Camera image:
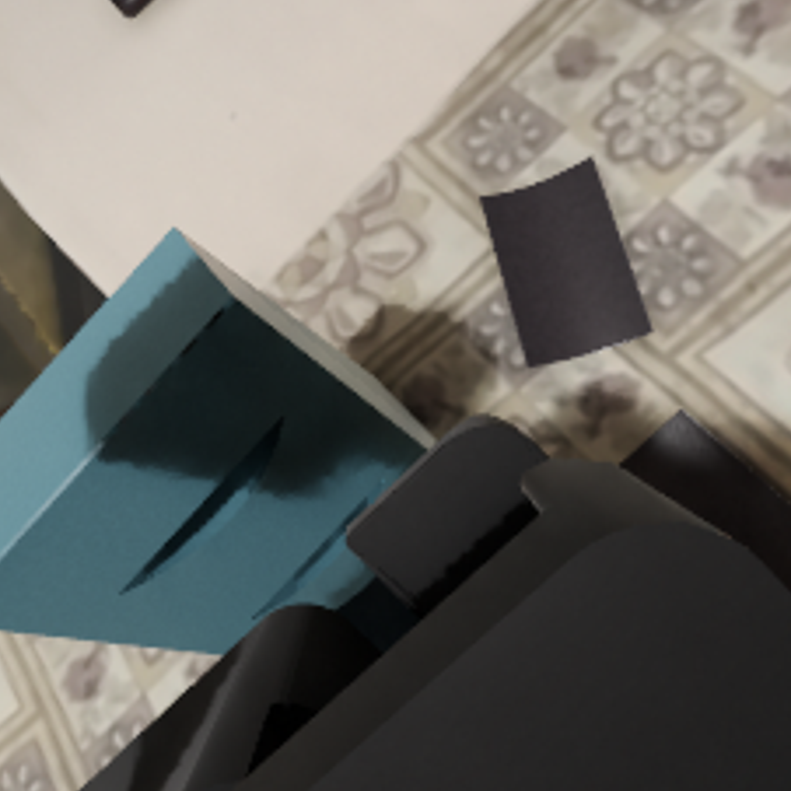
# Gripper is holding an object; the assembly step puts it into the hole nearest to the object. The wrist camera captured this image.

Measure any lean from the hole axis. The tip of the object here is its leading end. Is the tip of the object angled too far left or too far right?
Too far right

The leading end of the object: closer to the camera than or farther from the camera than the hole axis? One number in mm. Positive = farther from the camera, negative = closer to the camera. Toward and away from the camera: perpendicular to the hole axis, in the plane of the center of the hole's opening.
-1

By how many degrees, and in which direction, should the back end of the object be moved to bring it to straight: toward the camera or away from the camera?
8.3°, away from the camera

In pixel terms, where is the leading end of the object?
(374, 567)

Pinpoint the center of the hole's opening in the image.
(327, 553)

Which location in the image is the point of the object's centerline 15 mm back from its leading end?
(400, 609)

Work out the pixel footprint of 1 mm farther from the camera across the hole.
2.0

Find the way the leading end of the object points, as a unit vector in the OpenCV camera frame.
[-0.45, -0.46, 0.76]

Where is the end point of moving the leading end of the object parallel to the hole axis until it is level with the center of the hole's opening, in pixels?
(349, 533)

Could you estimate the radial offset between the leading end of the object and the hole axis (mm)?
8
